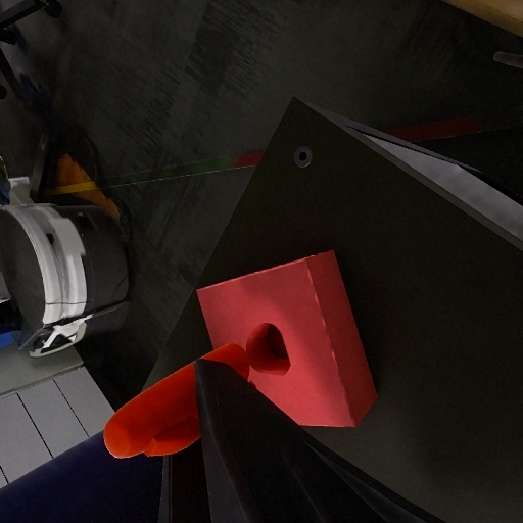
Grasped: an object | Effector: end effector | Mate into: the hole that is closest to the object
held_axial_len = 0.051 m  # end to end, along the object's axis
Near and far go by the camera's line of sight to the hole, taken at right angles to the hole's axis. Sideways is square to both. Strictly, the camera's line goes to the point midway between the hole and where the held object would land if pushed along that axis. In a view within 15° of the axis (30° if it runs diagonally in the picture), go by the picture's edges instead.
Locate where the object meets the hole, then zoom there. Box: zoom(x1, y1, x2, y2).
zoom(80, 250, 350, 520)
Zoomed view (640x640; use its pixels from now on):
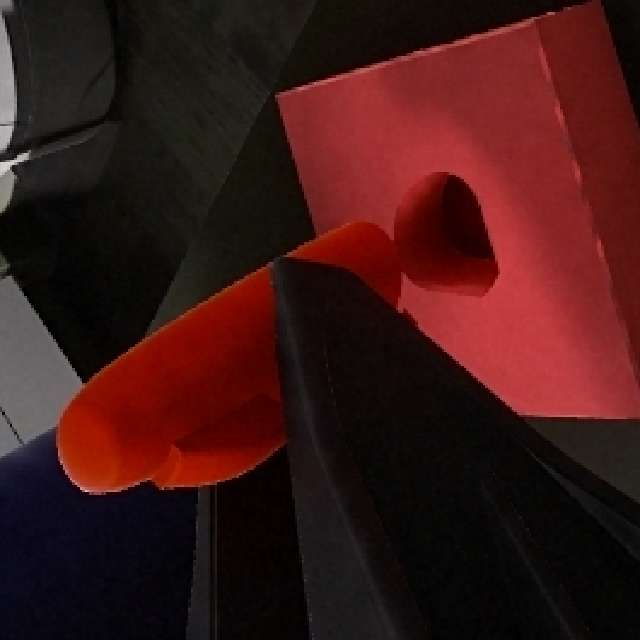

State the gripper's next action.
Swing the object's rear end 4° away from the viewer, pivoting on its leading end. Then slide it straight in.

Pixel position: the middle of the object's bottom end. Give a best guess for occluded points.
[361, 287]

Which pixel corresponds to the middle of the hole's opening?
[440, 236]

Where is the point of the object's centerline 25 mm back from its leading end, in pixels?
[250, 355]

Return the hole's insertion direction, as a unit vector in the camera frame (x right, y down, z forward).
[0.58, -0.16, 0.80]

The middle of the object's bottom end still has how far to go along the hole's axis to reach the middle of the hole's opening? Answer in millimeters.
22.5 mm

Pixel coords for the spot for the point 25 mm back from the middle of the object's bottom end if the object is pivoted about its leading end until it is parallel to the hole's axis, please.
[243, 360]

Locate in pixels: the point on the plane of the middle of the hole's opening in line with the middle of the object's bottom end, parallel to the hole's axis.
[441, 237]
